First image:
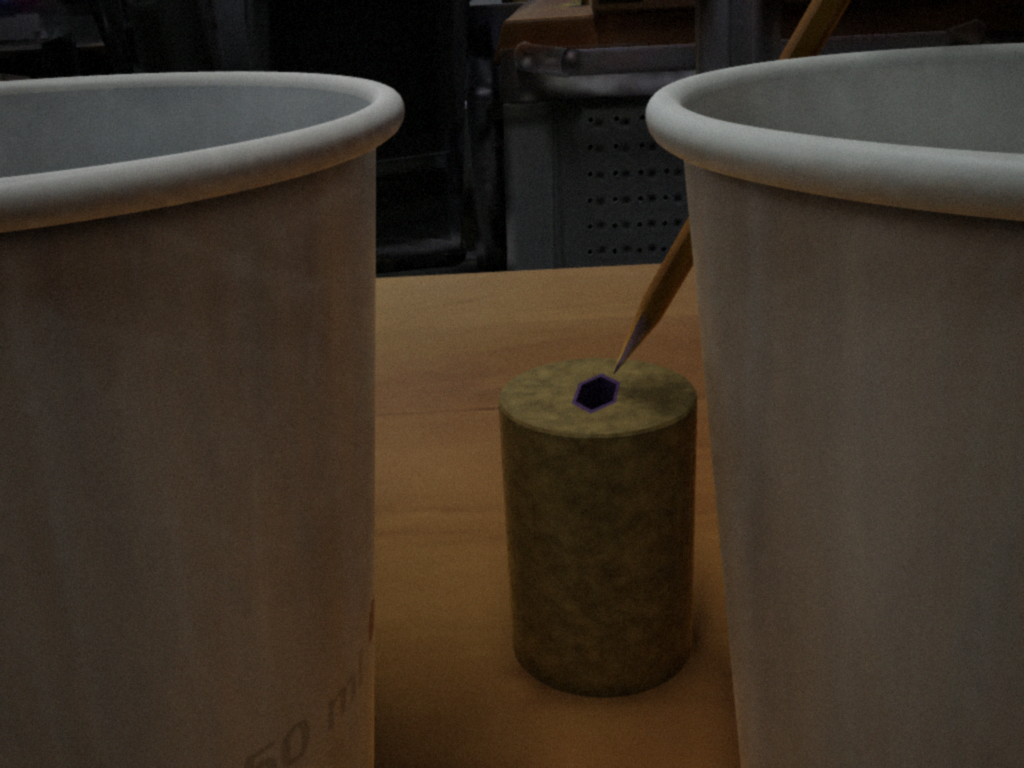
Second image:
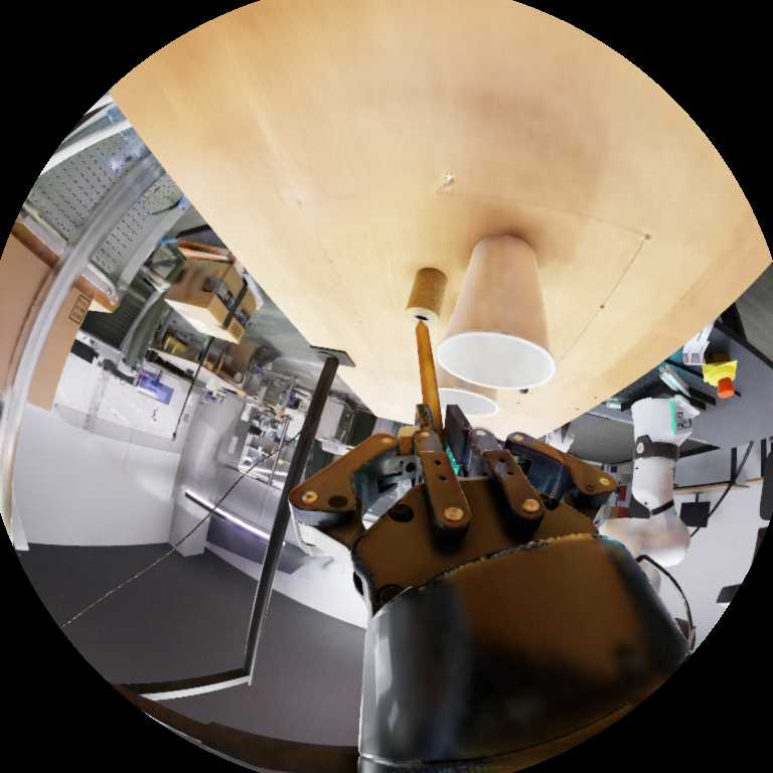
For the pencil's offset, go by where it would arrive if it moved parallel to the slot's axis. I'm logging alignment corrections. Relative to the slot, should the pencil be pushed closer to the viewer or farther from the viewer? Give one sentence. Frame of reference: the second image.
It should be pushed farther from the viewer.

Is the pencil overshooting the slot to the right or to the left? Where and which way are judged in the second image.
left

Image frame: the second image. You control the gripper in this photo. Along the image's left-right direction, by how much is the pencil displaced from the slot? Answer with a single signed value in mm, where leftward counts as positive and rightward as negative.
+0.8 mm

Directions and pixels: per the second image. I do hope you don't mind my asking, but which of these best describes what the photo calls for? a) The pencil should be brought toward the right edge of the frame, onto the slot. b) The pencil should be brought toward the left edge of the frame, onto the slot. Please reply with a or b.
a

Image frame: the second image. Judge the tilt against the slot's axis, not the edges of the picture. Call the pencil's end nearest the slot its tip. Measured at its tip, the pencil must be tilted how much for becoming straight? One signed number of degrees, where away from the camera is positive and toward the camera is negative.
-27.4°

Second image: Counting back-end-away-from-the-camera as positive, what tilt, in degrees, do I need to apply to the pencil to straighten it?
27.4 degrees

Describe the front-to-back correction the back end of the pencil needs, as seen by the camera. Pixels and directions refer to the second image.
Leaning away from the camera

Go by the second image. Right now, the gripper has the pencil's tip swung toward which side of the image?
Left

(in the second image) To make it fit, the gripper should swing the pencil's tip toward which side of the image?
Right
